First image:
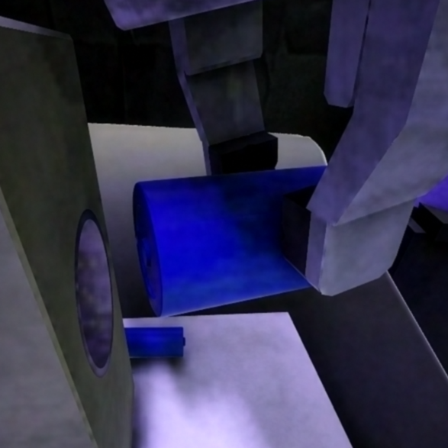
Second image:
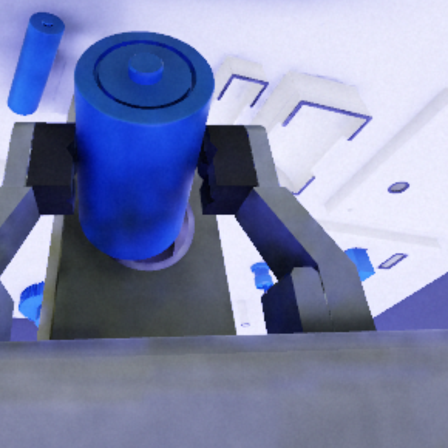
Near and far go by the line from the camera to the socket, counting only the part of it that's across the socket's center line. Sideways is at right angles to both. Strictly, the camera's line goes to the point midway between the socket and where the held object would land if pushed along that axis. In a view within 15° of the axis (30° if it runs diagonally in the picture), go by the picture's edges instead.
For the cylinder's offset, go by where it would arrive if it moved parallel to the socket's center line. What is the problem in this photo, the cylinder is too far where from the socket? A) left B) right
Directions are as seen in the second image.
A
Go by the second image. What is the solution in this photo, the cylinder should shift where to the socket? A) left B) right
B
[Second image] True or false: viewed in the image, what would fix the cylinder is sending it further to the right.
True
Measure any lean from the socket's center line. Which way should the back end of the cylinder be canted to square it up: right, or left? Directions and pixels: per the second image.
It should be canted right.
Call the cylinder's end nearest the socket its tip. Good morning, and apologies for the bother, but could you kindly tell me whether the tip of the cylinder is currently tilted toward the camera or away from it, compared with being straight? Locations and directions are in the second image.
Away
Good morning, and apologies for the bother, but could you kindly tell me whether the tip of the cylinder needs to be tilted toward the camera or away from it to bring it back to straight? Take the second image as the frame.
Toward
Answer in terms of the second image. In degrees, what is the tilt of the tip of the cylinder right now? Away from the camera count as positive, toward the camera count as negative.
+5.2°
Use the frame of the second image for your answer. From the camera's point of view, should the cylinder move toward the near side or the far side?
Toward the far side.
